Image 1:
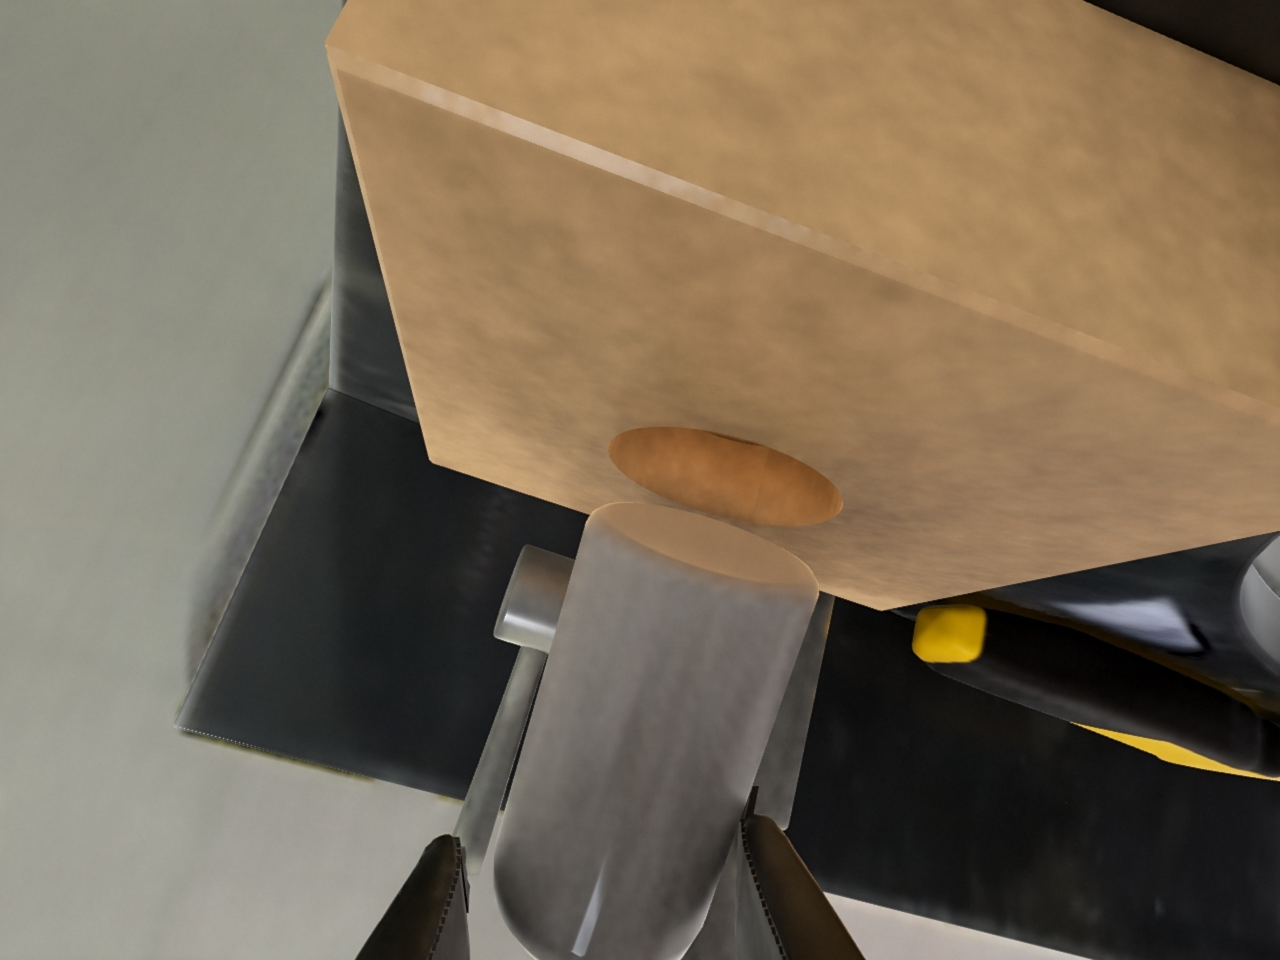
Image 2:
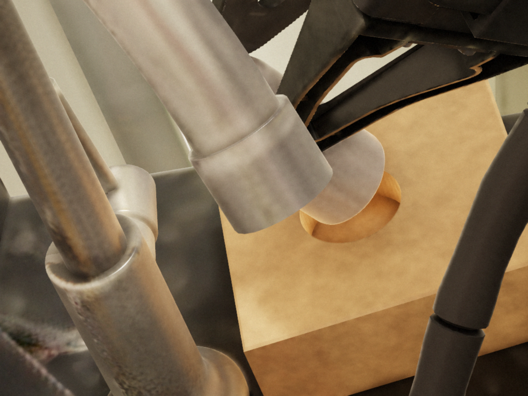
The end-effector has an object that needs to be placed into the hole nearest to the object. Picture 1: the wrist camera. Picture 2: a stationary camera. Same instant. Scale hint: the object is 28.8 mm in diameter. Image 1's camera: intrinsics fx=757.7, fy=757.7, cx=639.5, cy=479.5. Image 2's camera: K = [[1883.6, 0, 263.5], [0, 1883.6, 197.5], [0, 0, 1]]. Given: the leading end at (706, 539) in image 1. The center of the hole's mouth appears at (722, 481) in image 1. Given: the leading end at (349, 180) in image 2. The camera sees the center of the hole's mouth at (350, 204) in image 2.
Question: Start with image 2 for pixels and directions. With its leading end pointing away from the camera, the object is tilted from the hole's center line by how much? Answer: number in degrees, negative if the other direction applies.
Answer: 2
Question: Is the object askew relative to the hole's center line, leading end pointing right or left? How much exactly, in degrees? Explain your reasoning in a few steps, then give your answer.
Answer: Leading end at (349, 180)
10 mm back along its center line: (325, 165)
If it were straight, that would be at (340, 155)
The difference has a component of 17.1 px left
At about 3.58 px/mm, that's 17.1 / 3.58 = 4.8 mm
Its tail end leans asin(4.8 / 10) = 29° that way, so its leading end points right
Answer: 29° right
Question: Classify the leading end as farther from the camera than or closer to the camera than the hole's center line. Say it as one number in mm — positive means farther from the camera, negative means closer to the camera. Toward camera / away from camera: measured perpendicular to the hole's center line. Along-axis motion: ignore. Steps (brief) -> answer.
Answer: Image 2: leading end at (349, 180), hole at (350, 204)
Image 1: leading end at (706, 539), hole at (722, 481)
Let g be the gap along the axis, d the offset away from image 2's camera, and s the offset to the right in image 2
s ≈ 2.1 mm
In image 2 it looks 6.3 mm out along the axis: 0.73 g + 0.68 d = 6.3
In image 1 it looks 0.0 mm across the axis (right is positive): -0.99 d + 0.15 s = 0.0
Solving: g = 8.3 mm, d = 0.3 mm
Answer: 0.3
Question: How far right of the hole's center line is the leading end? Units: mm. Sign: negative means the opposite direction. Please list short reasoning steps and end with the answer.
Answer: Leading end at (349, 180), hole at (350, 204)
Gap along the axis ≈ 8.3 mm
Pushed straight in, it lands at (356, 200)
Its miss has a component of 7.3 px right
Scale that way ≈ 3.5 px/mm
Offset = 7.3 / 3.5 = 2.1 mm
Answer: 2.1
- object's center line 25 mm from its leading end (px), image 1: (648, 723)
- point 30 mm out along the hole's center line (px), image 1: (658, 722)
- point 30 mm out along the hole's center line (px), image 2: (322, 129)
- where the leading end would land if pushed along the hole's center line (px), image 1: (723, 475)
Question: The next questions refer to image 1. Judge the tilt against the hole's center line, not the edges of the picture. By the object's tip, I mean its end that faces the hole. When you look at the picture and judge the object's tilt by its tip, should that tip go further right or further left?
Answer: The tip should go further left.
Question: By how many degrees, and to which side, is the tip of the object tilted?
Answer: 3° to the right
